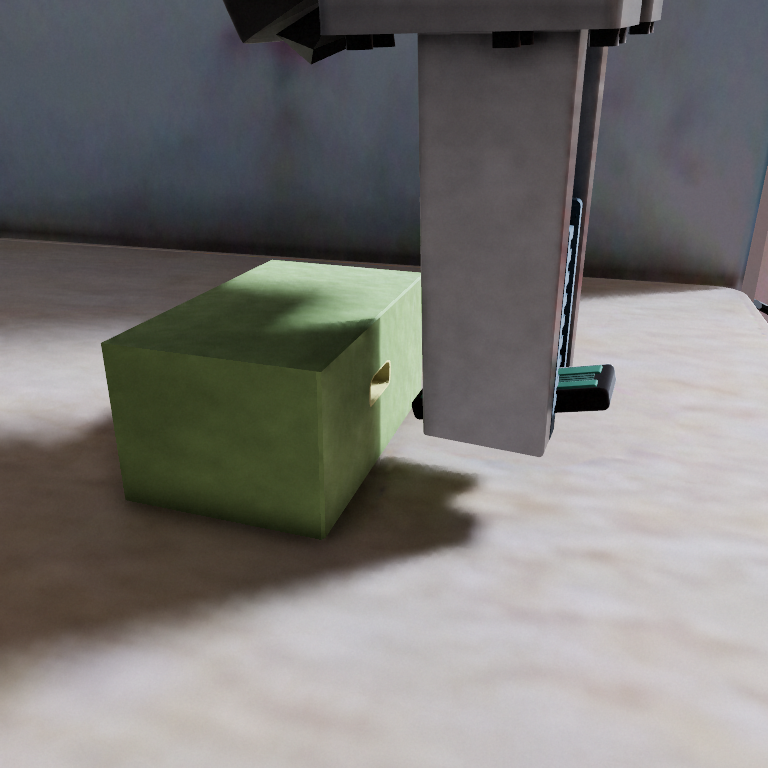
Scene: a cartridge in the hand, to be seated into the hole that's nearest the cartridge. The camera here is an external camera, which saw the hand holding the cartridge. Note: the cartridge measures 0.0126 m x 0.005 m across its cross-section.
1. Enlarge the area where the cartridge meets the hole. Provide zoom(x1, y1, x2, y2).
zoom(270, 190, 650, 570)
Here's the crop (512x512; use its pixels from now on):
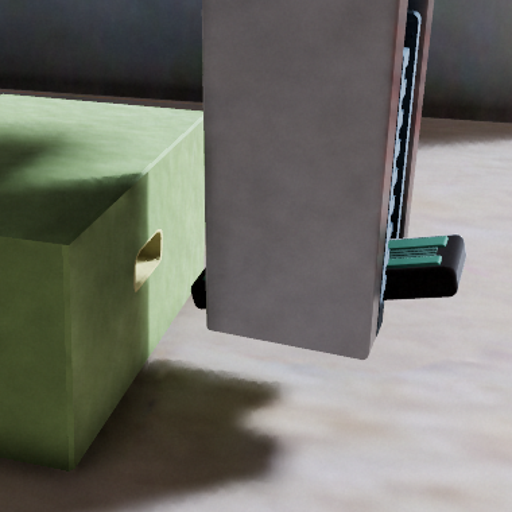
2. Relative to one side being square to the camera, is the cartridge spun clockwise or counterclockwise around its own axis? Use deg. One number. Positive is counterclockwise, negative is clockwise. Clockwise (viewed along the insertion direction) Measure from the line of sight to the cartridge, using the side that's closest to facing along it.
26
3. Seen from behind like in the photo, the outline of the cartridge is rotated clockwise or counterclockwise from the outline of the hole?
counterclockwise
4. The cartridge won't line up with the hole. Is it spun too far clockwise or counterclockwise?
It's spun 5° too far counterclockwise.
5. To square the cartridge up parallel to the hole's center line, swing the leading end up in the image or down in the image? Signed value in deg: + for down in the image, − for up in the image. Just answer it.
-11
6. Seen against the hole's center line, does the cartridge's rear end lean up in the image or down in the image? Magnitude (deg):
11° up
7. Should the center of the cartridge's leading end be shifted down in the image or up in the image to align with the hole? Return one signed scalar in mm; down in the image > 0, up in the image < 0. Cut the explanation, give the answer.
-2.5
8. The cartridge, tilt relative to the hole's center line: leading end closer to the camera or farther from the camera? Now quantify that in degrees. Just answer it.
12° farther
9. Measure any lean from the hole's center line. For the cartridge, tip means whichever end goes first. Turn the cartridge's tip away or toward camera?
toward
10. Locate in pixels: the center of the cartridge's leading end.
(203, 280)
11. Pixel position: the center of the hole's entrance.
(148, 258)
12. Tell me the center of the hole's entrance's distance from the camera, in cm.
15.3 cm
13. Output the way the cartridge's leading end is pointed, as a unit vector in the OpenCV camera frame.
[-0.89, 0.07, 0.46]
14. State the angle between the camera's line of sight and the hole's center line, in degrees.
74
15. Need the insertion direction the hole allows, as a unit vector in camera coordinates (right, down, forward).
[-0.95, -0.13, 0.27]
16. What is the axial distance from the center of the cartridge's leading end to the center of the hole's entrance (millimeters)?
9.4
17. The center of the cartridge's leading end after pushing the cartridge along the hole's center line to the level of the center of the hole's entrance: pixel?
(148, 273)
